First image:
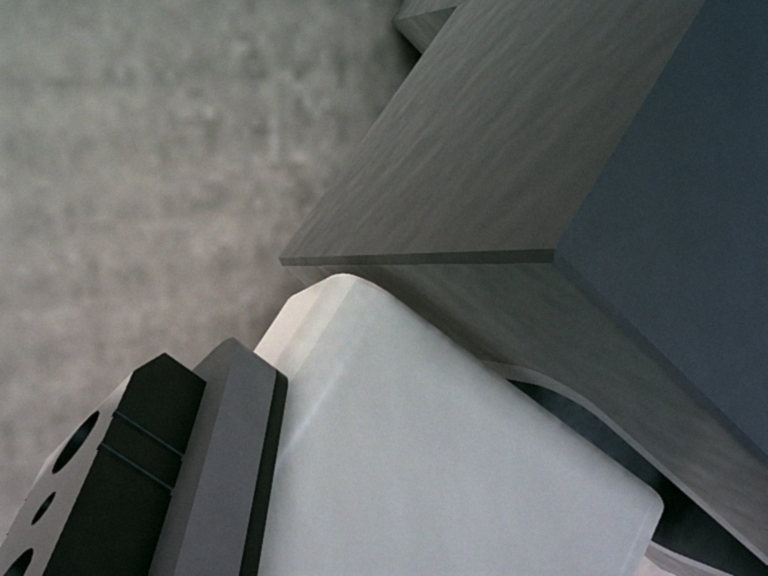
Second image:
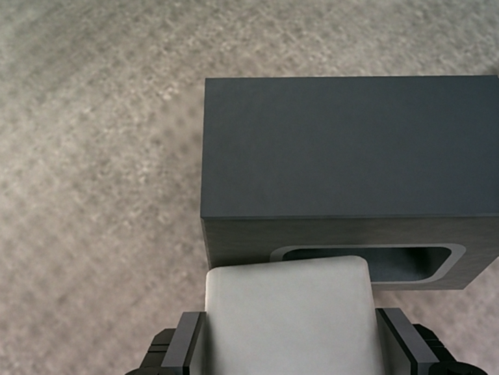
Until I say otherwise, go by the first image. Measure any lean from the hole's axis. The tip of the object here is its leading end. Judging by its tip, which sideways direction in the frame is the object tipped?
Left
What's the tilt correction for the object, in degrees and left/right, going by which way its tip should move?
2.9° right
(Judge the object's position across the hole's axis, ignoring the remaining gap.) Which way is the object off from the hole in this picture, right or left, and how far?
Left, 21.1 mm
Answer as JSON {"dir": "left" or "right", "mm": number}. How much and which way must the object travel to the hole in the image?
{"dir": "right", "mm": 21.1}
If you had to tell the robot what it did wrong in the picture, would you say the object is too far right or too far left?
I'd say it's too far left.
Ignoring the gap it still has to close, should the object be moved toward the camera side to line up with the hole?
No
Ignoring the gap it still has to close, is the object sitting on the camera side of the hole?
Yes
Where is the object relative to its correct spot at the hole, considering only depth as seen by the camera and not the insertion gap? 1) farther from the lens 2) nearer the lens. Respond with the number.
2
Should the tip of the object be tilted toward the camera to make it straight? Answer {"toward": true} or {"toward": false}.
{"toward": true}
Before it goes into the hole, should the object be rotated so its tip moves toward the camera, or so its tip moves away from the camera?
It should be rotated so its tip moves toward the camera.
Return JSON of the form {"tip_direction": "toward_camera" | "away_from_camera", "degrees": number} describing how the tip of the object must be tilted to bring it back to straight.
{"tip_direction": "toward_camera", "degrees": 4.1}
